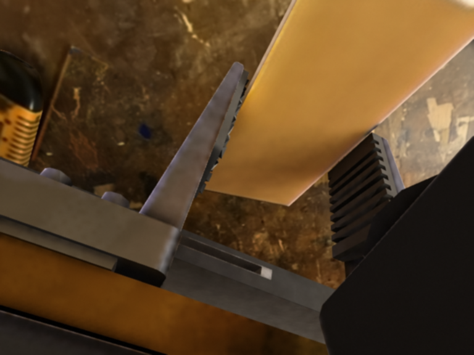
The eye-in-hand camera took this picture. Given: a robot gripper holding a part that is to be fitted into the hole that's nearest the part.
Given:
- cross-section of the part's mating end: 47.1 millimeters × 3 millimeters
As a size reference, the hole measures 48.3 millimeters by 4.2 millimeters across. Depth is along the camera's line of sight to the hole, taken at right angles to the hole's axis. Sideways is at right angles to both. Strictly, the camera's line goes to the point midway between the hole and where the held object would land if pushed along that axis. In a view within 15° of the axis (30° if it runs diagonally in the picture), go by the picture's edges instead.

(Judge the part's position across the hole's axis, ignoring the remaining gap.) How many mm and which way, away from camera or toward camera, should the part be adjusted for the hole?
19.6 mm toward the camera.
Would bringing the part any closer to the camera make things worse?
No
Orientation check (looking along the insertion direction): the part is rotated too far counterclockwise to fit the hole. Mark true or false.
True
